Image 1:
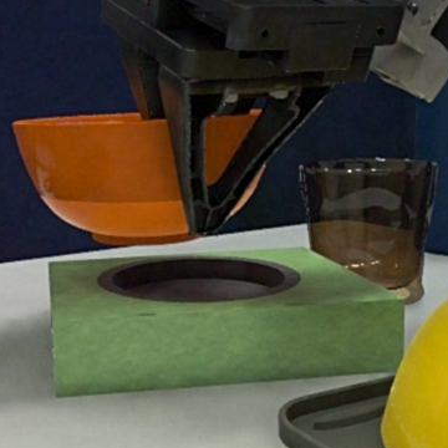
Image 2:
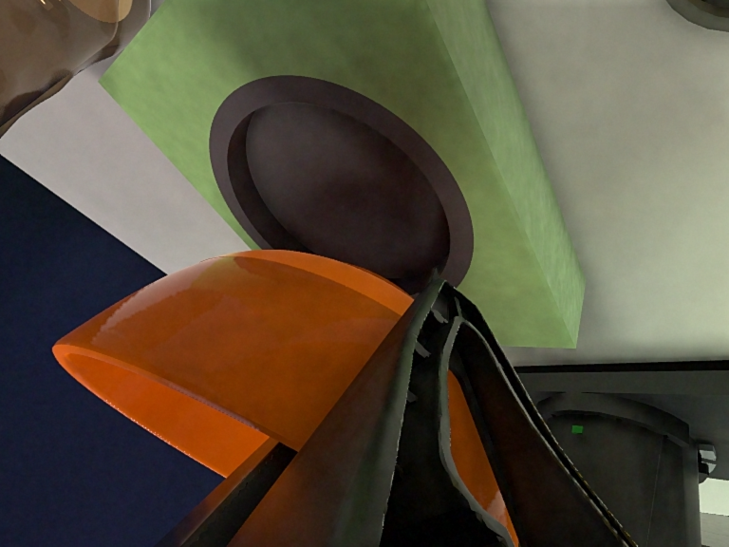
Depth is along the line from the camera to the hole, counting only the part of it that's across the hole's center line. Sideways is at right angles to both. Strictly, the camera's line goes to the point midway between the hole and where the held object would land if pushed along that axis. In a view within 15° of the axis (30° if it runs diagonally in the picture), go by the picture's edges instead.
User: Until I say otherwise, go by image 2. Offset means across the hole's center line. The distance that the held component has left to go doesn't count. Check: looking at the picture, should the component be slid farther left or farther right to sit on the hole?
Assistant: Farther left
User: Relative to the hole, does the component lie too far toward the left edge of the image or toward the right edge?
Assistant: It lies too far toward the right edge.
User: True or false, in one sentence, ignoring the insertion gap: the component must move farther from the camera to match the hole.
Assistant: False, it must not move farther from the camera.
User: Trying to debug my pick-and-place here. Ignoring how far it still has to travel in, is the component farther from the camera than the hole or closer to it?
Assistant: Farther
